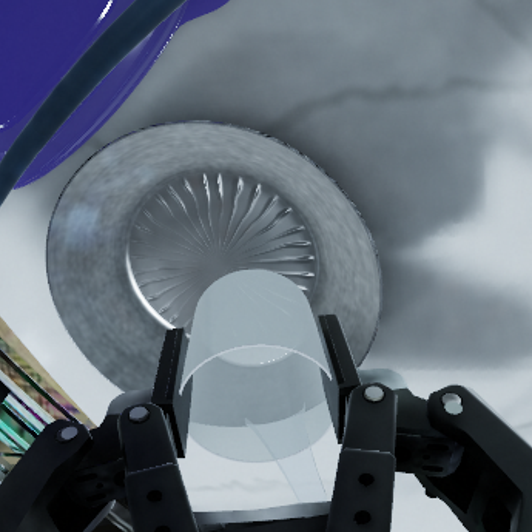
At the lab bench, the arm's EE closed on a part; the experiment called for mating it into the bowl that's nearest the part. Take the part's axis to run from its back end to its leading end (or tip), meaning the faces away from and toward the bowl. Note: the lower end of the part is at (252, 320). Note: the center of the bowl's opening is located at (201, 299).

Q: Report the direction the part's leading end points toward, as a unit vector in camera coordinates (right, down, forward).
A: [-0.04, -0.51, 0.86]
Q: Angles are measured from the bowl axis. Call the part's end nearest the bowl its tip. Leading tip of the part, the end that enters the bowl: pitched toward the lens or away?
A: Away
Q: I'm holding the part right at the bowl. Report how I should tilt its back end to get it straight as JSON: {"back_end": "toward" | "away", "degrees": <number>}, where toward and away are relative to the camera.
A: {"back_end": "away", "degrees": 4}
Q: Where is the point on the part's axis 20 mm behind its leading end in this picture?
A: (254, 352)
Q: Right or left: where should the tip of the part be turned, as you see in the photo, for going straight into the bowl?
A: right
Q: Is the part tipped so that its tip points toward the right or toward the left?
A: Its tip points toward the left.
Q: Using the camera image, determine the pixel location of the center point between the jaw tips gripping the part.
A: (254, 343)
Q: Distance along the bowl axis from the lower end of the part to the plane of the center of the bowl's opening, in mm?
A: 4.0 mm
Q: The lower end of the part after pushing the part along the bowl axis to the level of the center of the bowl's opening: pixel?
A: (254, 314)
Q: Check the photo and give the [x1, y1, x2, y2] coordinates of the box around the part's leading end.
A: [194, 267, 310, 366]
